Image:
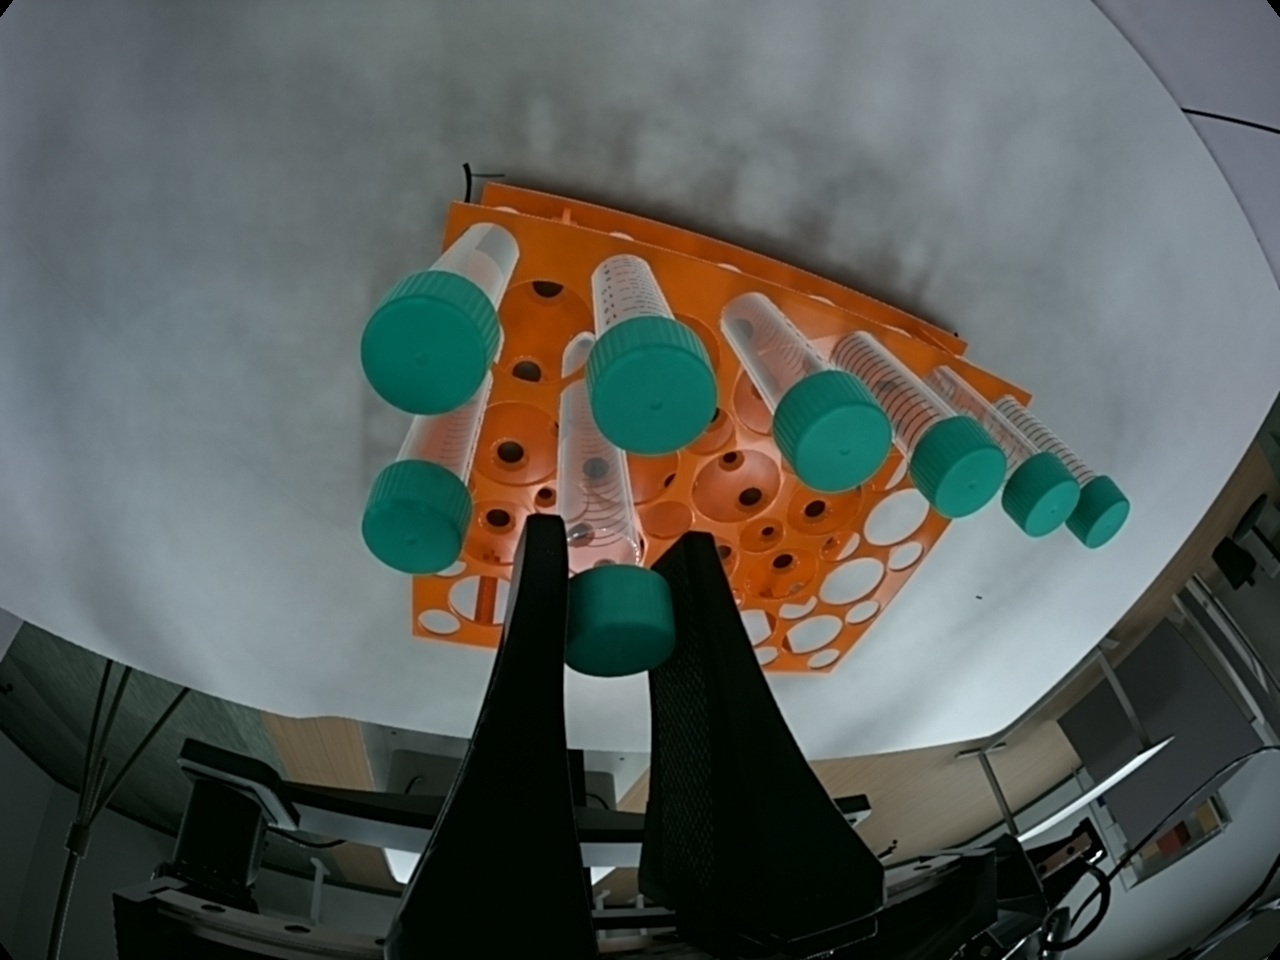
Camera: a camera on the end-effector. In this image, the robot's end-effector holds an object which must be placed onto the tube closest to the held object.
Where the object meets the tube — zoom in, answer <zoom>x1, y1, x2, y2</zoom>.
<zoom>520, 490, 730, 700</zoom>
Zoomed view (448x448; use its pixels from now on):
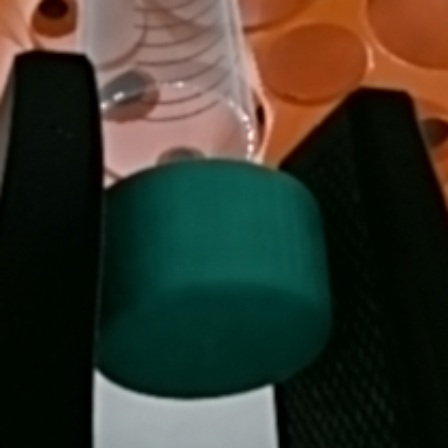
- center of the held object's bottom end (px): [196, 233]
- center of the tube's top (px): [166, 148]
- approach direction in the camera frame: [-0.10, -0.60, 0.79]
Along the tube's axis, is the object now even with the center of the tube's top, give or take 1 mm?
no
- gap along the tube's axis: 9.1 mm
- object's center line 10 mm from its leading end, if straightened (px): [204, 328]
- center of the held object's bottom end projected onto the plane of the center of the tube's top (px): [189, 157]
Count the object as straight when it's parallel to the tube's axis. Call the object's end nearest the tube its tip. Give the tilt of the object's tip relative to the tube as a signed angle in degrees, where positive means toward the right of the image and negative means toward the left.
-2°
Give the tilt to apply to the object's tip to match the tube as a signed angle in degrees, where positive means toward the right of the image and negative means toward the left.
+2°
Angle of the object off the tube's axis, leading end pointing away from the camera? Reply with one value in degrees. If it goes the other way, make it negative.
-6
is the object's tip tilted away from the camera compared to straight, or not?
no
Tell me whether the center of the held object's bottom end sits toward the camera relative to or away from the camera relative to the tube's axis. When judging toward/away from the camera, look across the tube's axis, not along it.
away
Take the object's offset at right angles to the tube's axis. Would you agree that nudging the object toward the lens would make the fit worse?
No
